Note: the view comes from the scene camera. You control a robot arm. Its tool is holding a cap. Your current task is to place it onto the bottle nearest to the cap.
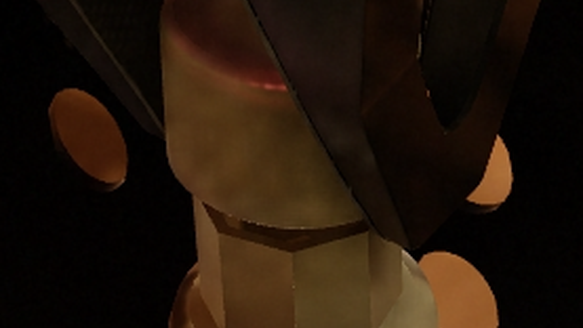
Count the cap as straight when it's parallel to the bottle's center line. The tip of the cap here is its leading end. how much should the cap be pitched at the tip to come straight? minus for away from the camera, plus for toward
-3°

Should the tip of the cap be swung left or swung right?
It should be swung right.
